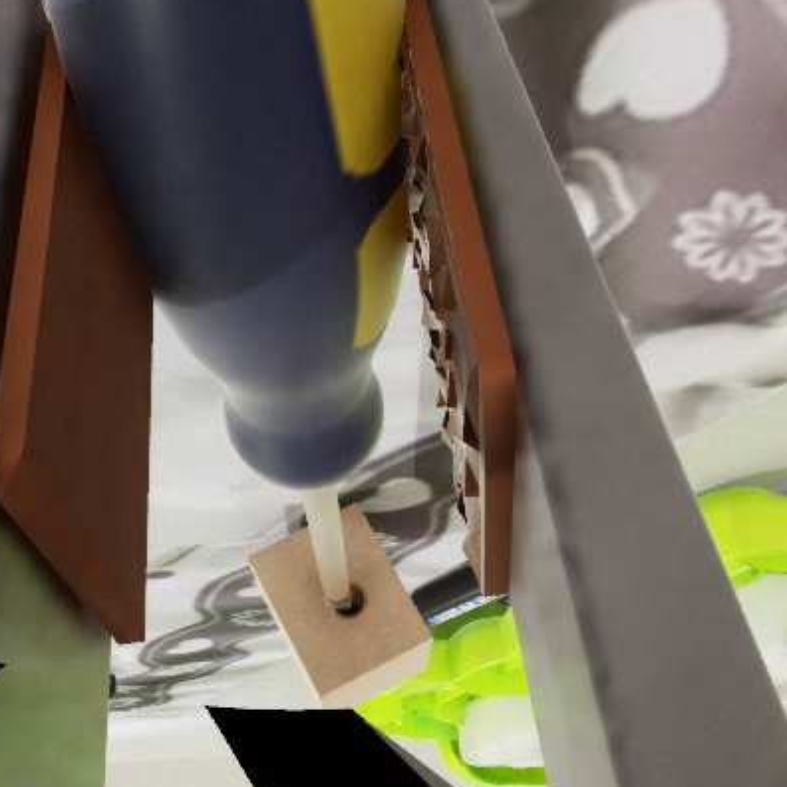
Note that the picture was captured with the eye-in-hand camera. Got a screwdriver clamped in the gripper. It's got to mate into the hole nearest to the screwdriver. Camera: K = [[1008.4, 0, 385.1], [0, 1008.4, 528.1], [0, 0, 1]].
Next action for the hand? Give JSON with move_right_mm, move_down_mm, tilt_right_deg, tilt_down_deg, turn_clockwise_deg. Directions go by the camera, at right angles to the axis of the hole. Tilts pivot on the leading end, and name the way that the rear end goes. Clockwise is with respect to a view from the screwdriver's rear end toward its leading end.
{"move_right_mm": 2.0, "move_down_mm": -1.9, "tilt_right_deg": 1, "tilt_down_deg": 0, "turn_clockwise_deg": 0}
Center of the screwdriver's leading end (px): [339, 607]
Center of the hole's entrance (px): [348, 600]
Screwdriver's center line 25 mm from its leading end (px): [334, 578]
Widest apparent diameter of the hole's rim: 32 px
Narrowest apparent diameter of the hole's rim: 31 px
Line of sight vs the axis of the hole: 15 degrees
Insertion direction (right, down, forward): [-0.01, 0.33, 0.95]
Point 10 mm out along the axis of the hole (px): [347, 589]
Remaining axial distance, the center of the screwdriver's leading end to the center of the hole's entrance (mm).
Can't tell exactly when looking along the axis: roughly 0 to 10 mm. A side view would settle it.
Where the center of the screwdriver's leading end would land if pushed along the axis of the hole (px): [340, 607]
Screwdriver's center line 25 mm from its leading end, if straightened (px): [336, 579]
